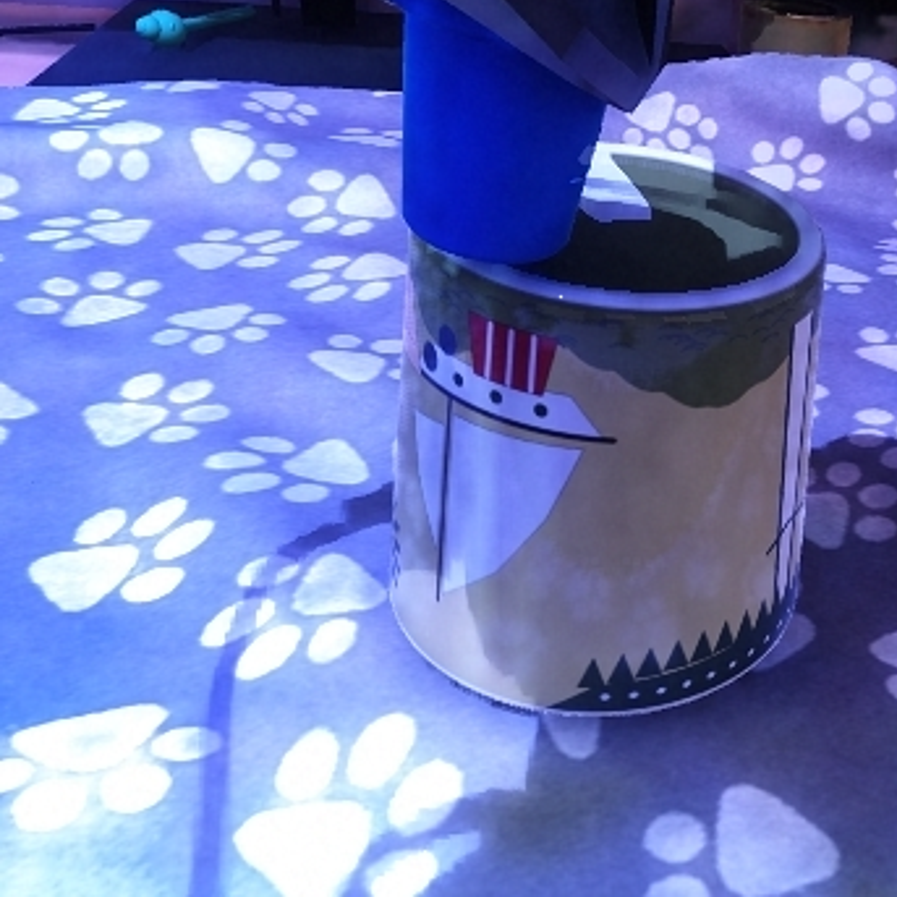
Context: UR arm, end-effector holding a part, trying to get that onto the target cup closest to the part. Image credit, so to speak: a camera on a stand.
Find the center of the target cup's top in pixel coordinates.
x=625, y=216
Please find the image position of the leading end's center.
x=486, y=229
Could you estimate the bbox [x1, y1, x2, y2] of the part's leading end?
[400, 194, 568, 267]
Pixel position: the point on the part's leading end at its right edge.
x=568, y=243
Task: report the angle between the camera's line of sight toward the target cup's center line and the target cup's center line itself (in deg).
68
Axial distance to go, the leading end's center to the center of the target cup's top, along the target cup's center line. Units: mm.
4.5 mm
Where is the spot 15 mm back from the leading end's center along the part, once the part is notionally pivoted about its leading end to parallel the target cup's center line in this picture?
x=485, y=142
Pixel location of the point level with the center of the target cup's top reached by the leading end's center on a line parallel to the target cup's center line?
x=486, y=254
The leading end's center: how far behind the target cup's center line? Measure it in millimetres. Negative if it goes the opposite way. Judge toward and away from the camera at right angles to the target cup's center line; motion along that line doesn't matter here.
-19.8
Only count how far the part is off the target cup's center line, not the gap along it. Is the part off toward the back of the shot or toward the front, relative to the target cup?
Toward the front
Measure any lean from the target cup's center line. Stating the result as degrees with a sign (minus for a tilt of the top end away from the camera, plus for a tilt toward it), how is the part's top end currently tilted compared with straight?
+2°
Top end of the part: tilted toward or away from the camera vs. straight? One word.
toward
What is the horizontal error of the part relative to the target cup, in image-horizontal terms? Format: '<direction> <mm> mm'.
left 23.9 mm
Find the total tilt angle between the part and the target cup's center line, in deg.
8
